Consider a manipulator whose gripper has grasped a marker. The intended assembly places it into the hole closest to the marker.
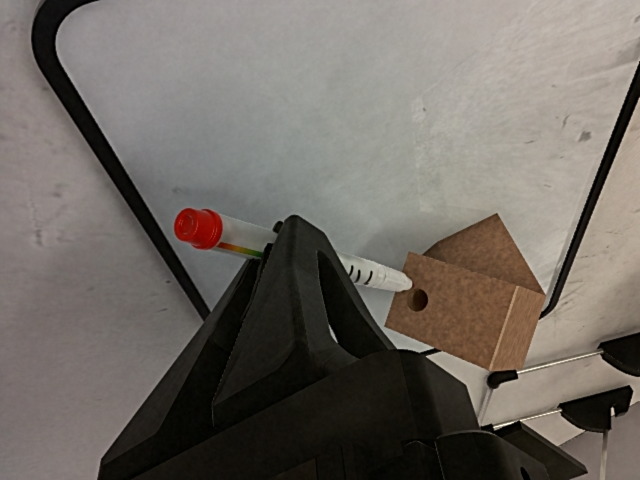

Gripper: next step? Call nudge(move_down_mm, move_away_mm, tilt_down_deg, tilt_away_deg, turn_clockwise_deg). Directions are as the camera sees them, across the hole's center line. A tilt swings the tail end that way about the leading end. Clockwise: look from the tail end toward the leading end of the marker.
nudge(5.5, -2.7, 1, 1, 0)
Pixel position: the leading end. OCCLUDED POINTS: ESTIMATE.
(413, 285)
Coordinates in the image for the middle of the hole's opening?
(417, 300)
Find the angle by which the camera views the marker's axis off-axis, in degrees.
24
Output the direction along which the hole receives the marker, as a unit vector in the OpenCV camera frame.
[0.56, 0.17, 0.81]
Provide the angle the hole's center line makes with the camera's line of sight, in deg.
25
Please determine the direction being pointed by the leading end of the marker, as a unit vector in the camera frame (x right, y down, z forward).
[0.54, 0.18, 0.82]
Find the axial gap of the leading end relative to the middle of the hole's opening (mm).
0.8
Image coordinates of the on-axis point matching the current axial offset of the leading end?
(416, 299)
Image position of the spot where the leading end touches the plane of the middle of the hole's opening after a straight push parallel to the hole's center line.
(414, 285)
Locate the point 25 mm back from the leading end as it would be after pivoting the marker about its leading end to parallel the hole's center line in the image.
(385, 279)
